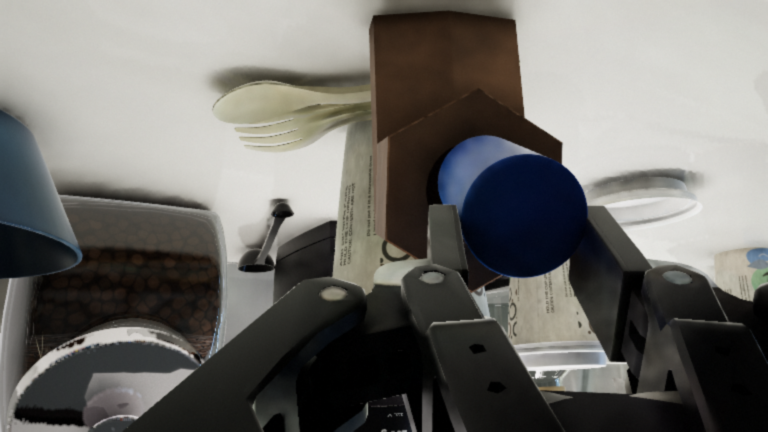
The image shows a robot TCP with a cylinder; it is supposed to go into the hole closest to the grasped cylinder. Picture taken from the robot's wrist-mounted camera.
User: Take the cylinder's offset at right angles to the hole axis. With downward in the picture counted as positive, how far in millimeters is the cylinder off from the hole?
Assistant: -2.9 mm
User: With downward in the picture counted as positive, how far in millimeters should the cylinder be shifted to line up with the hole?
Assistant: +2.9 mm
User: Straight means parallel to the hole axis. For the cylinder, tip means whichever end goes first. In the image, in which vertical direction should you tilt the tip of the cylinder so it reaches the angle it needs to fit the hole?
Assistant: Down
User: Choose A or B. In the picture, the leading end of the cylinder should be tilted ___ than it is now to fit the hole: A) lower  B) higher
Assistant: A
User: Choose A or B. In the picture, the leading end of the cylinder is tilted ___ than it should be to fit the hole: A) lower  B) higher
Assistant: B
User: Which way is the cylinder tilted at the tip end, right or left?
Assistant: Right
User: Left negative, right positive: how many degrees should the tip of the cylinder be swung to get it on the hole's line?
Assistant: -5°
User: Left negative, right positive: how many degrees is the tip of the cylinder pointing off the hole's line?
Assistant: 5°
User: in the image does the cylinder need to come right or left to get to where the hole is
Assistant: left
